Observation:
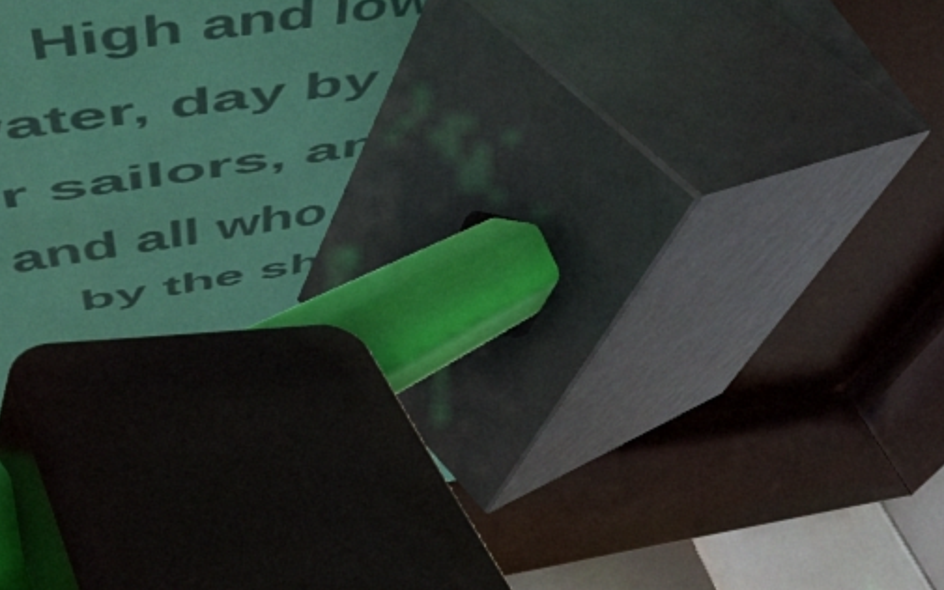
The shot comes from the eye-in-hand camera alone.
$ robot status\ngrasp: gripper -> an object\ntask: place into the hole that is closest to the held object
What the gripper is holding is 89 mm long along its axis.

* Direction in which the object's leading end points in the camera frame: [0.62, -0.32, 0.71]
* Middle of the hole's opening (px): [496, 274]

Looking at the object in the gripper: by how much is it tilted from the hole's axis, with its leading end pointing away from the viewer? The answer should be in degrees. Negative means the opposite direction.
4
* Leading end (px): [515, 265]
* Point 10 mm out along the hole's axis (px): [423, 297]
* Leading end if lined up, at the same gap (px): [457, 286]

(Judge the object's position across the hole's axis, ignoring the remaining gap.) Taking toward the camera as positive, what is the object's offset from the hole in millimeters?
7.3 mm

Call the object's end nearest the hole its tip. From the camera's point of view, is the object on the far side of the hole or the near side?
The near side
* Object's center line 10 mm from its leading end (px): [446, 300]
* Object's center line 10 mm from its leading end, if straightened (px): [435, 289]

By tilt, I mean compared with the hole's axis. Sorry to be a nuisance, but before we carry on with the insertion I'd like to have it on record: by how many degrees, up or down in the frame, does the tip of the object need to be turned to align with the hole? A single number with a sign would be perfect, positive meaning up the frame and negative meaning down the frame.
-6°

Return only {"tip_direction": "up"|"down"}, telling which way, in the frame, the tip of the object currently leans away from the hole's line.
{"tip_direction": "up"}
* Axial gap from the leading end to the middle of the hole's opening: 5.5 mm
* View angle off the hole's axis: 42°
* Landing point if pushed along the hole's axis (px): [554, 253]
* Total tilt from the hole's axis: 7°
